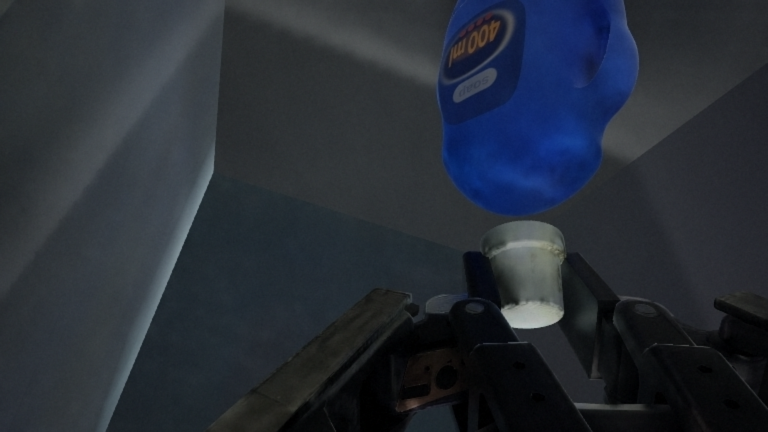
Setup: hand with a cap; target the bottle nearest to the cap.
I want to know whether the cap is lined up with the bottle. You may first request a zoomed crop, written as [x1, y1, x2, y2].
[420, 160, 590, 330]
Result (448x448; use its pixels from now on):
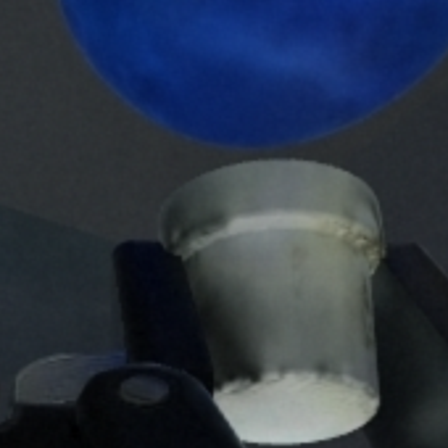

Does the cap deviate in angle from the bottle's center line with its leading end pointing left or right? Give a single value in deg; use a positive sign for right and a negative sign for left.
-7

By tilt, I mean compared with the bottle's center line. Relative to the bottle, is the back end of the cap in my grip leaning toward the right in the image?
Yes

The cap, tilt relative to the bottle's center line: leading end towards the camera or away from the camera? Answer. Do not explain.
away

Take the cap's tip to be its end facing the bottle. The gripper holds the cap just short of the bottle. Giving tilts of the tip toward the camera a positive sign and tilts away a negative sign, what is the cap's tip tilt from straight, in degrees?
-2°
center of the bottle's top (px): (271, 118)
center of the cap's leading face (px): (266, 215)
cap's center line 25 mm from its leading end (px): (287, 414)
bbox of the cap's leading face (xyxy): [157, 157, 378, 267]
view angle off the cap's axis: 60°
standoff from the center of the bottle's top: 13.7 mm
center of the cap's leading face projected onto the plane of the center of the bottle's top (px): (269, 119)
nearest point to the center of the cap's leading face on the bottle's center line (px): (267, 214)
